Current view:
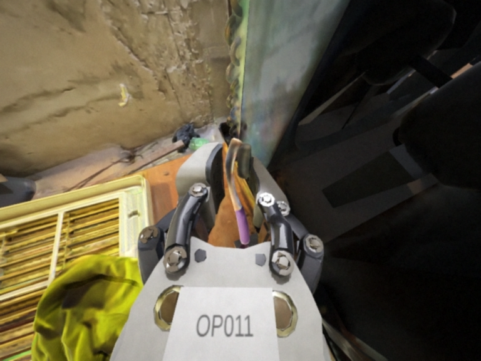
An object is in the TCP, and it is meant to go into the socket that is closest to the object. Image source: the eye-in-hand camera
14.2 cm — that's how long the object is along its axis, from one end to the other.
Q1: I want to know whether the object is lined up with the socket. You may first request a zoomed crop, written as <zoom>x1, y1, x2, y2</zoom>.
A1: <zoom>200, 190, 300, 290</zoom>
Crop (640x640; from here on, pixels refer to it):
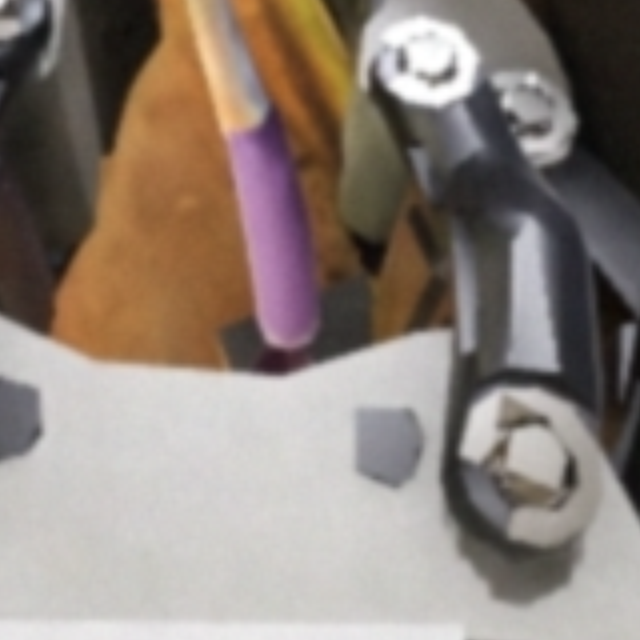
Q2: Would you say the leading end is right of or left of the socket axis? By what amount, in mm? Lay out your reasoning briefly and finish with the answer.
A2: Leading end at (289, 321), socket at (283, 373)
Gap along the axis ≈ 13.4 mm
Pushed straight in, it lands at (293, 354)
Its miss has a component of 11.9 px right
Scale that way ≈ 4.6 px/mm
Offset = 11.9 / 4.6 = 2.6 mm
Answer: 2.6 mm right
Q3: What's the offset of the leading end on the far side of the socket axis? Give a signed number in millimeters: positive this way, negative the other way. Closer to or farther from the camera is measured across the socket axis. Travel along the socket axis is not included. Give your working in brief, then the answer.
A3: Leading end at (289, 321), socket at (283, 373)
Gap along the axis ≈ 13.4 mm
Pushed straight in, it lands at (293, 354)
Its miss has a component of 18.0 px away from the camera
Scale that way ≈ 4.44 px/mm
Offset = 18.0 / 4.44 = 4.1 mm
Answer: 4.1
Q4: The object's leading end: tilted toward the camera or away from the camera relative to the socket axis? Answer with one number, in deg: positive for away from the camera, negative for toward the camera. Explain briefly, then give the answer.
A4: Leading end at (289, 321)
50 mm back along its center line: (272, 166)
If it were straight, that would be at (273, 171)
The difference has a component of 5.5 px away from the camera
At about 4.51 px/mm, that's 5.5 / 4.51 = 1.2 mm
Its back end leans asin(1.2 / 50) = 1° that way, so its leading end points toward the camera
Answer: -1
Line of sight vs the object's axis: 31 degrees
